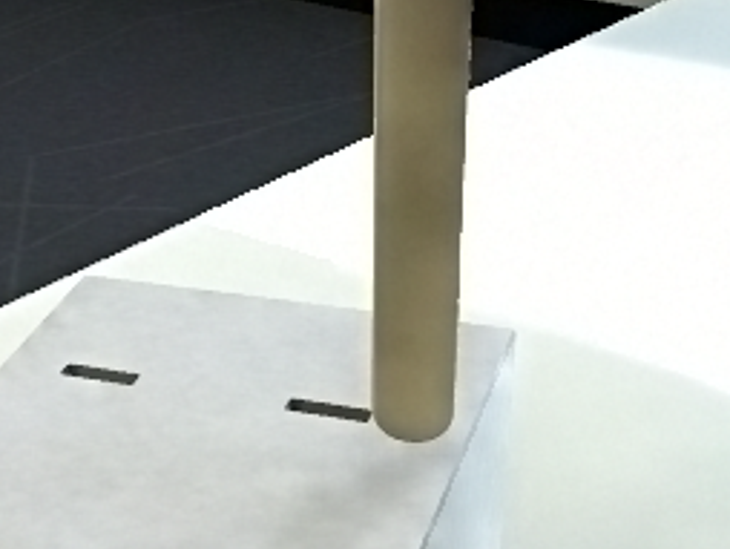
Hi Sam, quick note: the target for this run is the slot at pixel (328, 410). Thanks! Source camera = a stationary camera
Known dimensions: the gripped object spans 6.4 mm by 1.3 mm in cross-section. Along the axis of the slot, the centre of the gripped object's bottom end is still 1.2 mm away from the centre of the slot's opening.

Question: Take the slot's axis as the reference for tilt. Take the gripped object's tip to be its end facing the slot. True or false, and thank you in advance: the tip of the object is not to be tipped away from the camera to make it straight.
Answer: True

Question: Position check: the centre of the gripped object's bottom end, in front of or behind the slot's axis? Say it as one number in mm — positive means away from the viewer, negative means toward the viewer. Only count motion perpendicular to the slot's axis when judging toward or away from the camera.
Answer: -6.1
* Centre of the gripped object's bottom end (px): x=412, y=439
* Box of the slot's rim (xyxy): [283, 397, 374, 423]
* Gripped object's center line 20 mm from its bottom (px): x=417, y=224
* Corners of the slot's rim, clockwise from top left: x=290, y=397, x=374, y=410, x=367, y=423, x=283, y=409
